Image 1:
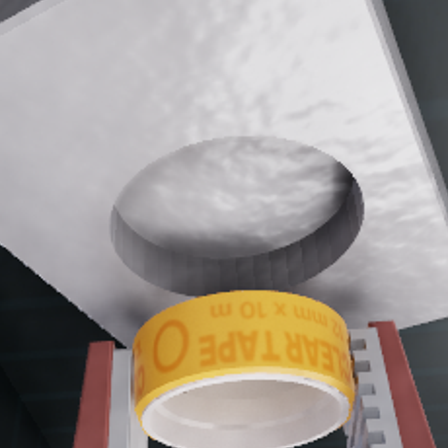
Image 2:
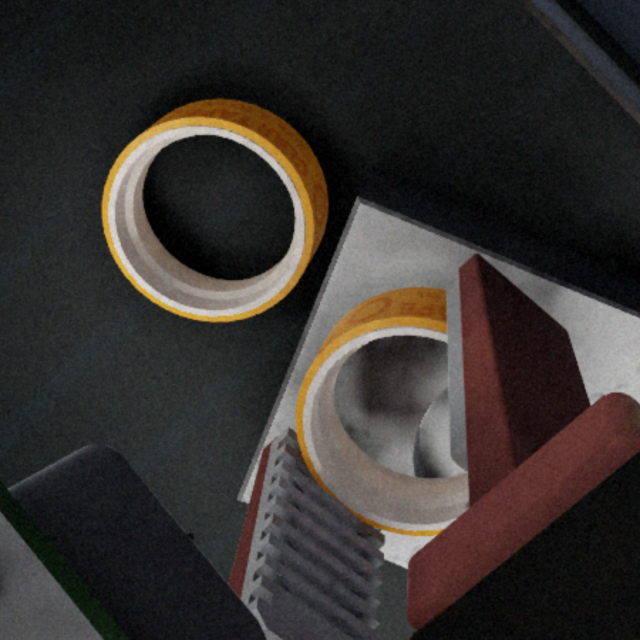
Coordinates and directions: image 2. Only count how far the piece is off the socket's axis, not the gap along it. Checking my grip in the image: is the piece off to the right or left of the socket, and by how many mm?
Left, 16.8 mm
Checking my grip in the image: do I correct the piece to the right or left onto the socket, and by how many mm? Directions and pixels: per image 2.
Right, 16.8 mm
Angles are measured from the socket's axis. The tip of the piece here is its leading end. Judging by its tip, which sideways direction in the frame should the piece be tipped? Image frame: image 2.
Left
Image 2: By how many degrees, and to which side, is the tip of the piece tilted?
2° to the right
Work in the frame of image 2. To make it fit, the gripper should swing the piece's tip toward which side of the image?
Left
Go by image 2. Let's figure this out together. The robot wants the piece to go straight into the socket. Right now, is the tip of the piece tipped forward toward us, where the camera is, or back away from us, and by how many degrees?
Back away from us, 2 degrees.
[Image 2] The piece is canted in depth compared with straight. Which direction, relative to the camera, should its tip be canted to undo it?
Toward the camera
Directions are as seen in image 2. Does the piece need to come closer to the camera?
No.
